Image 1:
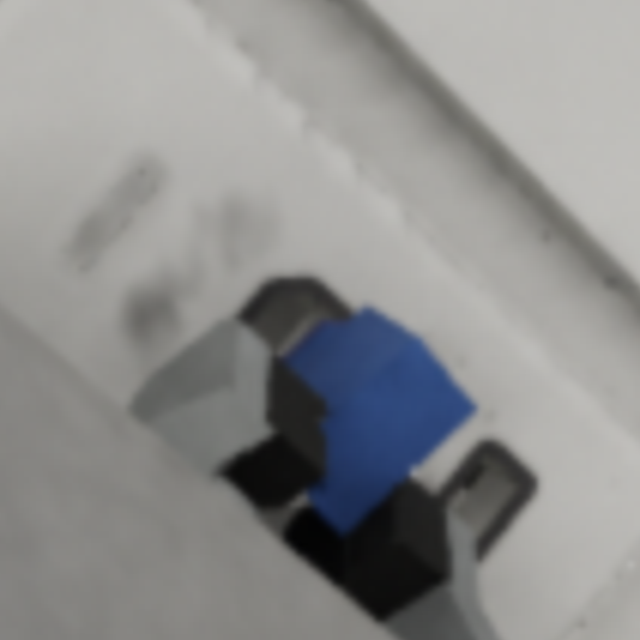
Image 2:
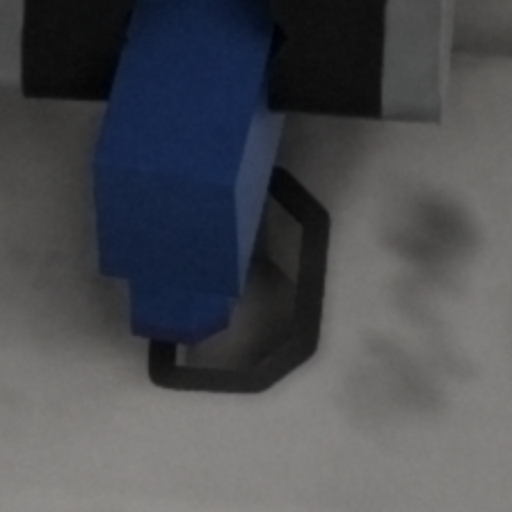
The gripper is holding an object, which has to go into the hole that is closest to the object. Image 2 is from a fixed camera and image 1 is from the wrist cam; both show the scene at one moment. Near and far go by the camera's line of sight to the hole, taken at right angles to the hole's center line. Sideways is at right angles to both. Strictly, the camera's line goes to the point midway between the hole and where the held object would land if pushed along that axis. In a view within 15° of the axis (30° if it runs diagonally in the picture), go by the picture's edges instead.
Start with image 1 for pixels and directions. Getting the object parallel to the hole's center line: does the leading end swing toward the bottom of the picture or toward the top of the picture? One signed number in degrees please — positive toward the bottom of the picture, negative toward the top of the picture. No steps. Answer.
4
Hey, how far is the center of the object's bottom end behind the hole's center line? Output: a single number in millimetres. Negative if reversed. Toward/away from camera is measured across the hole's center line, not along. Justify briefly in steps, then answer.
Image 1: leading end at [302, 376], hole at [270, 358]
Image 2: leading end at [198, 259], hole at [240, 276]
Let g be the gap along the axis, d the offset away from image 1's camera, and s the offset downward in image 1
s ≈ 0.1 mm
In image 1 it looks 4.6 mm out along the axis: 0.39 g + 0.92 d = 4.6
In image 2 it looks 1.5 mm out along the axis: 0.52 g - 0.08 d + 0.85 s = 1.5
Solving: g = 3.3 mm, d = 3.6 mm
Answer: 3.6
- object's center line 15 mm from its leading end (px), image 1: [343, 408]
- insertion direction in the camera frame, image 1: [-0.33, -0.21, 0.92]
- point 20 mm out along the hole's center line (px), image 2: [237, 152]
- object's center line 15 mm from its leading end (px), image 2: [194, 157]
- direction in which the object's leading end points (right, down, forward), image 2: [0.01, 0.59, 0.81]
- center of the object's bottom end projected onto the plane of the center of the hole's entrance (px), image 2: [199, 280]
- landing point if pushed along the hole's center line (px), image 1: [292, 371]
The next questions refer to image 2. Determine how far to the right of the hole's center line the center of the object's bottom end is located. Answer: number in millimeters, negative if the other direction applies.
-3.5
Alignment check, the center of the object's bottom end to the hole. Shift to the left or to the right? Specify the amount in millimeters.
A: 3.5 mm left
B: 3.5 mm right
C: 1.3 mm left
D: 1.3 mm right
B
